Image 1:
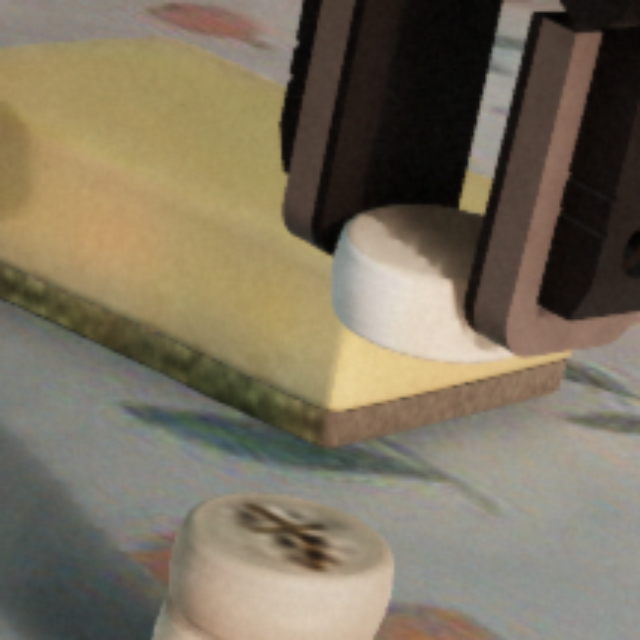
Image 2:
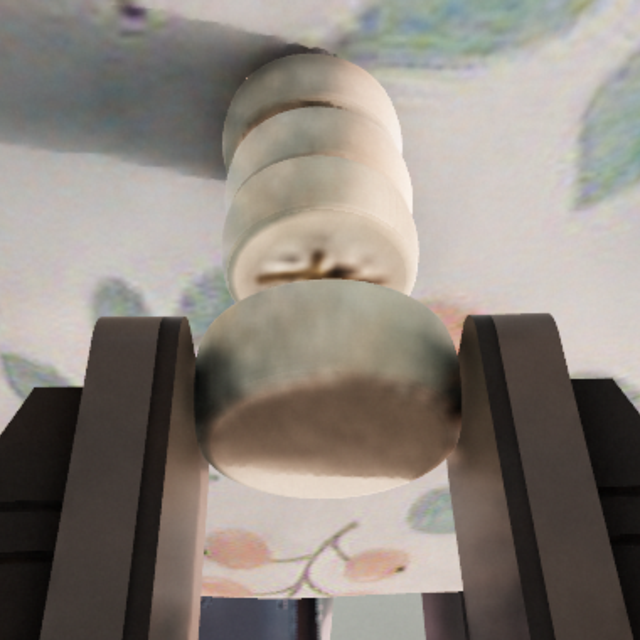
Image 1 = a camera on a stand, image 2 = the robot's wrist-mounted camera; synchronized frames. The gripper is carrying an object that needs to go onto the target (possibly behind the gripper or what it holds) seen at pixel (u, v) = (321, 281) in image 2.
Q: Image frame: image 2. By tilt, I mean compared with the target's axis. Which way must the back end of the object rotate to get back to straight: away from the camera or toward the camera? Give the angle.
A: Toward the camera, 5°
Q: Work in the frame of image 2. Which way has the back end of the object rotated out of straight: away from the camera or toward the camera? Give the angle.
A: Away from the camera, 5°
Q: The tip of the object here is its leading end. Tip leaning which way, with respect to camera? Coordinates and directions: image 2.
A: Toward the camera.
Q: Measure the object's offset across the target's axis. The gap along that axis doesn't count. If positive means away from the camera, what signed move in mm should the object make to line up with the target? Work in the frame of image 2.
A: +16 mm
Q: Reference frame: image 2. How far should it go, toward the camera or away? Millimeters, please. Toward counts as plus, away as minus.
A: -16 mm
